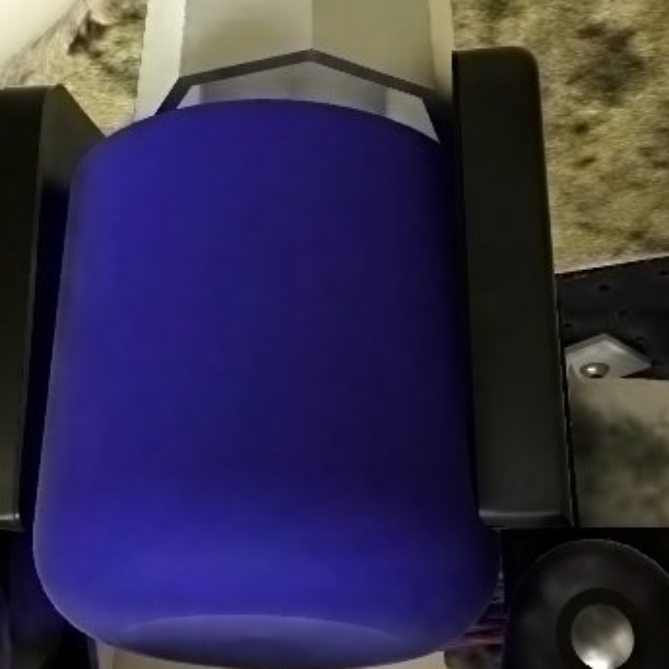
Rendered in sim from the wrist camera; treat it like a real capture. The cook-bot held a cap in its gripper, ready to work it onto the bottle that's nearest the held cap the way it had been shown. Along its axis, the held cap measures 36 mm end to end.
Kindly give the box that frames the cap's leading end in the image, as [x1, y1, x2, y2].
[70, 99, 476, 292]
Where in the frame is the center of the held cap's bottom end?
[271, 208]
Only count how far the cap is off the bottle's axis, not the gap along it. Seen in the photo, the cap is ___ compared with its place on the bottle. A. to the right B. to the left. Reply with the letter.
B
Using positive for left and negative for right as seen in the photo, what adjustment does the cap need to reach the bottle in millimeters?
-2.2 mm
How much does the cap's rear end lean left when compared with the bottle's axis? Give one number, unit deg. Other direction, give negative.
-0.6
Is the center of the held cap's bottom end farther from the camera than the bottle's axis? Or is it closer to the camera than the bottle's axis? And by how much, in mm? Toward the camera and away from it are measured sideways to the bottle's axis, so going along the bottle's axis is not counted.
Farther, 1.5 mm
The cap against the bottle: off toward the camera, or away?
away
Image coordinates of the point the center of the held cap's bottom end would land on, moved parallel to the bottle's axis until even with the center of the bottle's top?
[273, 170]
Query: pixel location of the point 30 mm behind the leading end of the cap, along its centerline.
[264, 557]
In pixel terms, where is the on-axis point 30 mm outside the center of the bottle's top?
[291, 482]
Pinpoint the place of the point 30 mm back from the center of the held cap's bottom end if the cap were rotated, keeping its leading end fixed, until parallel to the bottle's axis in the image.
[260, 544]
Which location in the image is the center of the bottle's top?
[297, 161]
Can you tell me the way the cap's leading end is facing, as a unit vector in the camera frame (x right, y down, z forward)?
[0.04, -0.83, 0.56]
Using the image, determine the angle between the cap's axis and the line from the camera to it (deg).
62.0°
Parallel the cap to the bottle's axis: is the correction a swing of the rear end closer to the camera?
Yes
